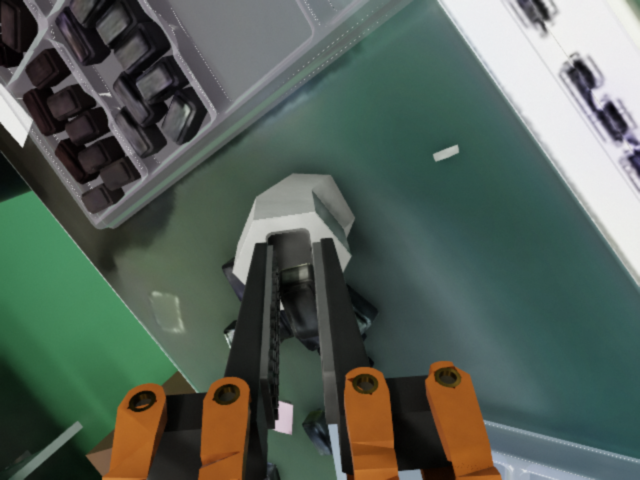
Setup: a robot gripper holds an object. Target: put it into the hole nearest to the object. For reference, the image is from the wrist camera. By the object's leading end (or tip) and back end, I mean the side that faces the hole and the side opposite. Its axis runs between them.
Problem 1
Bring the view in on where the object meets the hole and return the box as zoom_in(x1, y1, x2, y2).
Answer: zoom_in(230, 200, 380, 350)
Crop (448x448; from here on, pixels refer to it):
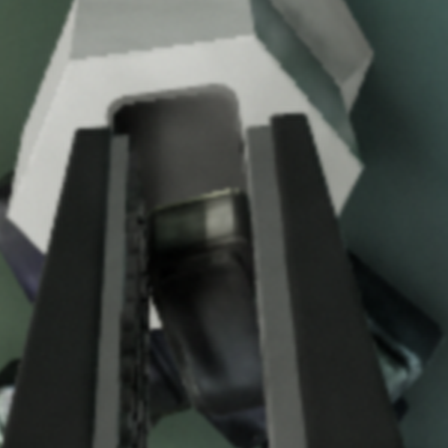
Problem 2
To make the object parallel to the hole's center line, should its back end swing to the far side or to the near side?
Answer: Near side
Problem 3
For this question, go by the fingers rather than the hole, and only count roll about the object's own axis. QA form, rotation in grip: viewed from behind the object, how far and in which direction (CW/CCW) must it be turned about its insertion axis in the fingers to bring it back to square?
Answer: 12° CW
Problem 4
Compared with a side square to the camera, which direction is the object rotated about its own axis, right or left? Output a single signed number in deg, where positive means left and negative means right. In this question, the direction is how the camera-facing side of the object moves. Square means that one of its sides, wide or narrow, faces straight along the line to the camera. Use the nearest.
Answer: +13
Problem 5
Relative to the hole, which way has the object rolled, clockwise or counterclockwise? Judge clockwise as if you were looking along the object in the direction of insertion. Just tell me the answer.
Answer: Counterclockwise
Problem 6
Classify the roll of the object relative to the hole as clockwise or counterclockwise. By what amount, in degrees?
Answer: 8 degrees counterclockwise
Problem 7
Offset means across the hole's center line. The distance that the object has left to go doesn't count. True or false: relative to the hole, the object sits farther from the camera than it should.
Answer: True
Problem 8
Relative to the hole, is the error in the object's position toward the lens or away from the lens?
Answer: Away from the lens
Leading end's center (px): (220, 277)
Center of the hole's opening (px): (185, 192)
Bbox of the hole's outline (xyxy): [108, 89, 257, 289]
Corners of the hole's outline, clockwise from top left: (108, 106), (231, 89), (257, 273), (142, 289)
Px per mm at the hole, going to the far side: 6.3
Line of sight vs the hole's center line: 28 degrees
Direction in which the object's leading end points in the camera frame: [-0.06, -0.52, 0.85]
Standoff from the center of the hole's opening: 1.68 cm
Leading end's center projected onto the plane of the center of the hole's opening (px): (215, 216)
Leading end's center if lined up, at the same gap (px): (188, 251)
